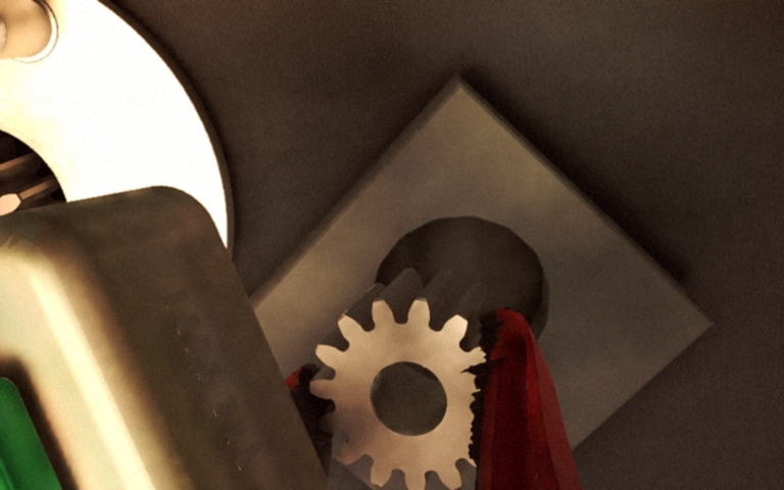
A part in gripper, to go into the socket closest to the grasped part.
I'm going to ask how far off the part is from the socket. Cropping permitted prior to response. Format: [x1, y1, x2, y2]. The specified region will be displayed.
[280, 100, 670, 490]
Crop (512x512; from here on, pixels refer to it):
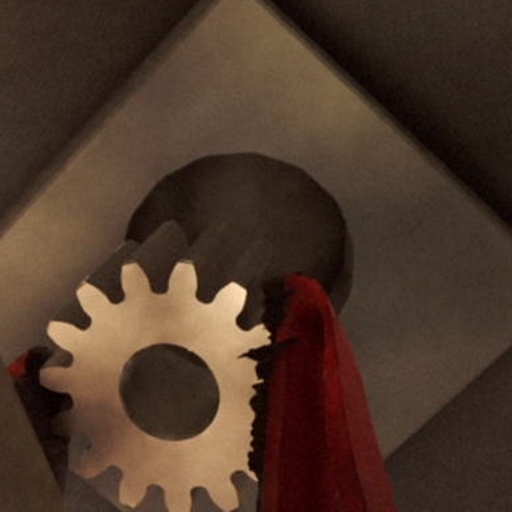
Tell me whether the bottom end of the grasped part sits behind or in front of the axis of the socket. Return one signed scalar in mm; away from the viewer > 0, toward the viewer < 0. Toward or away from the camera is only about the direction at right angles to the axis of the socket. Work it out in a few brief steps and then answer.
Leading end at [203, 336], socket at [237, 265]
Gap along the axis ≈ 18.8 mm
Pushed straight in, it lands at [202, 296]
Its miss has a component of 29.5 px away from the viewer
Scale that way ≈ 4.97 px/mm
Offset = 29.5 / 4.97 = 5.9 mm
Answer: 5.9
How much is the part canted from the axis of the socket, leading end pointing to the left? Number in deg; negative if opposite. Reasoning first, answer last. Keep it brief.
Leading end at [203, 336]
20 mm back along its center line: [176, 379]
If it were straight, that would be at [204, 387]
The difference has a component of 26.9 px to the left
At about 6.39 px/mm, that's 26.9 / 6.39 = 4.2 mm
Its back end leans asin(4.2 / 20) = 12° that way, so its leading end points to the right
Answer: -12
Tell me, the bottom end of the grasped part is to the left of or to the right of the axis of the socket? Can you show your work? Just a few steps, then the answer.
Leading end at [203, 336], socket at [237, 265]
Gap along the axis ≈ 18.8 mm
Pushed straight in, it lands at [202, 296]
Its miss has a component of 36.1 px to the left
Scale that way ≈ 5.3 px/mm
Offset = 36.1 / 5.3 = 6.8 mm
Answer: Left
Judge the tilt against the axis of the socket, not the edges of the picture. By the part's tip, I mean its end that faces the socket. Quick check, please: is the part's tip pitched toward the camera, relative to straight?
No
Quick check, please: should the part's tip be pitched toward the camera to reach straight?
Yes
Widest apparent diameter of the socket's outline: 233 px
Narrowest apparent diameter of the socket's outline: 217 px
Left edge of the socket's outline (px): [120, 271]
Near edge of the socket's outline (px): [231, 151]
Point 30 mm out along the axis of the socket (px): [243, 327]
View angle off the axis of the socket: 20 degrees
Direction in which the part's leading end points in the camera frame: [0.26, -0.21, 0.94]
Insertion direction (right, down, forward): [0.04, -0.27, 0.96]
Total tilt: 13 degrees
